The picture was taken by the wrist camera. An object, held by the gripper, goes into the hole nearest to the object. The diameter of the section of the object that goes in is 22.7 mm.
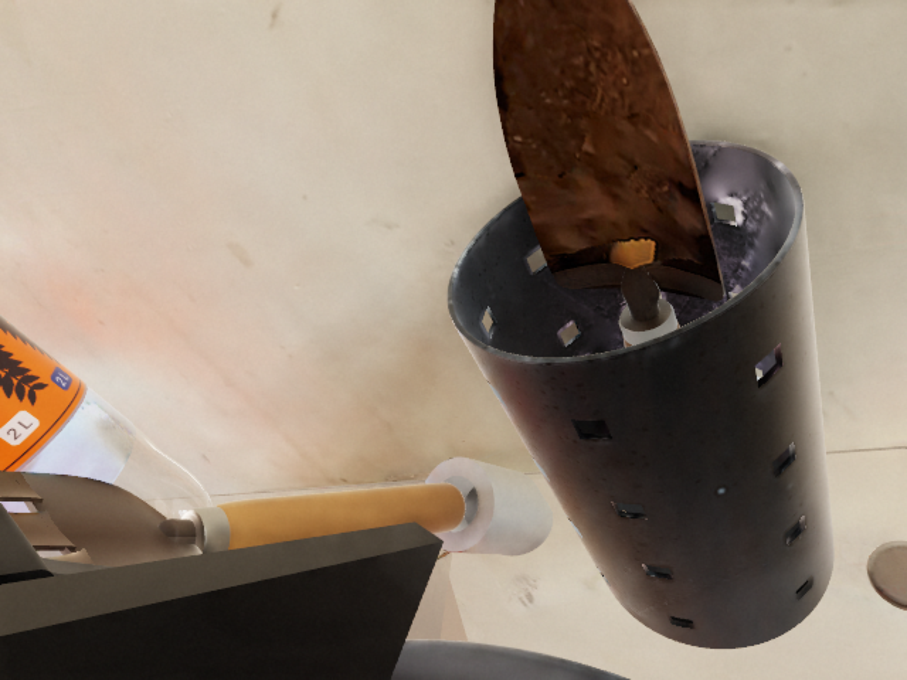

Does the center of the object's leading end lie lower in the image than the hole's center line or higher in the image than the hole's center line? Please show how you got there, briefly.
Leading end at [449, 506], hole at [455, 503]
Gap along the axis ≈ 5.4 mm
Pushed straight in, it lands at [455, 507]
Its miss has a component of 4.2 px toward the bottom of the picture
Scale that way ≈ 2.17 px/mm
Offset = 4.2 / 2.17 = 1.9 mm
Answer: Lower

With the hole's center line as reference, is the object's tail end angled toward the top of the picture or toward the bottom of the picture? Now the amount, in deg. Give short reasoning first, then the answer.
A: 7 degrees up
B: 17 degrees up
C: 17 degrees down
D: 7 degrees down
Leading end at [449, 506]
50 mm back along its center line: [376, 512]
If it were straight, that would be at [377, 496]
The difference has a component of 16.3 px toward the bottom of the picture
At about 2.59 px/mm, that's 16.3 / 2.59 = 6.3 mm
Its tail end leans asin(6.3 / 50) = 7° that way, so its leading end points toward the top of the picture
Answer: D

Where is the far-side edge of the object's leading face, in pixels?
[431, 504]

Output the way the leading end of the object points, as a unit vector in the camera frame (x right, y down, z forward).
[0.57, 0.18, 0.80]

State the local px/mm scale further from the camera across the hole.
1.7

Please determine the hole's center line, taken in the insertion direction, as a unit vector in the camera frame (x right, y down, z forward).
[0.57, 0.30, 0.76]

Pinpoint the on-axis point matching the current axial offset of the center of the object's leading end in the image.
[448, 502]
